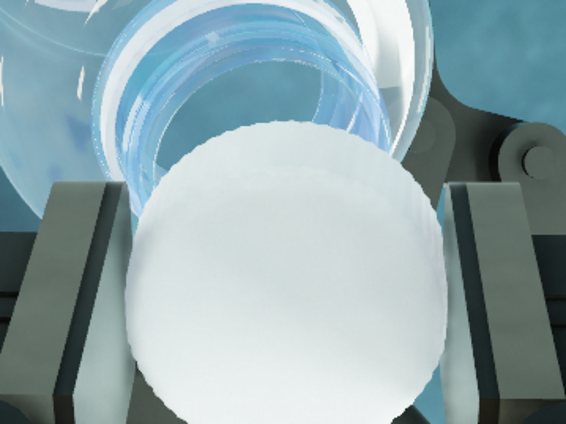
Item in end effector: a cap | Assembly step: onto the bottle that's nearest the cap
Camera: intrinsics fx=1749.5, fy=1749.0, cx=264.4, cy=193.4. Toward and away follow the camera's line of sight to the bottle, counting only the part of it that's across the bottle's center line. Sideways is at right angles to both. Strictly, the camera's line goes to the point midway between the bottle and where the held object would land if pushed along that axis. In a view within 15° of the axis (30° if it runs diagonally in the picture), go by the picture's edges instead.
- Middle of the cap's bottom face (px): (289, 265)
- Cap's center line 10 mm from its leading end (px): (285, 311)
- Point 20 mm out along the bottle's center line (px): (314, 251)
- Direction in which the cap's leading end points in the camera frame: [0.04, -0.41, 0.91]
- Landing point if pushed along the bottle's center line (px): (264, 217)

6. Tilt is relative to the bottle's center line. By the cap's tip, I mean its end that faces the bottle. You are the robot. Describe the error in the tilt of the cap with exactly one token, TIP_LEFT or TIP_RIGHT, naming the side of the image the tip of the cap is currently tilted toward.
TIP_RIGHT

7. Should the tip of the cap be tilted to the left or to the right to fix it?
The tip should be tilted to the left.

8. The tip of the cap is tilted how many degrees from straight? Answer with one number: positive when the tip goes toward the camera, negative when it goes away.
-7°

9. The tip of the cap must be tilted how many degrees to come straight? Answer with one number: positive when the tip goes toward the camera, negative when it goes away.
+7°

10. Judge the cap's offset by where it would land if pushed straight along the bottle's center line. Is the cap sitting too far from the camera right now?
Yes

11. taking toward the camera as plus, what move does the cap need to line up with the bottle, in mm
+4.8 mm
